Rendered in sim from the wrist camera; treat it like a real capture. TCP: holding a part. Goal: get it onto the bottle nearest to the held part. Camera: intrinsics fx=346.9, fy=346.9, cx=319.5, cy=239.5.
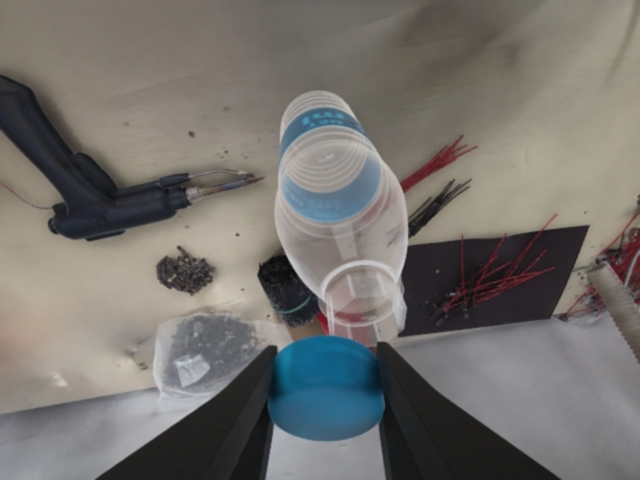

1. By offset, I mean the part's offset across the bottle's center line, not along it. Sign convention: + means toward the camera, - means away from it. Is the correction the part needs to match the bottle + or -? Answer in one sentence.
The correction is +.
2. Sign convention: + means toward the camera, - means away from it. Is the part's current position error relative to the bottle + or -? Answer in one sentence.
The error is -.
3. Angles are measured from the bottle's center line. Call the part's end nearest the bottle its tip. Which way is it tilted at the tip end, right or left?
right
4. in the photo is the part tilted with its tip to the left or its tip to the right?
right
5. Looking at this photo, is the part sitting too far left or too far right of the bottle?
It's sitting too far left.
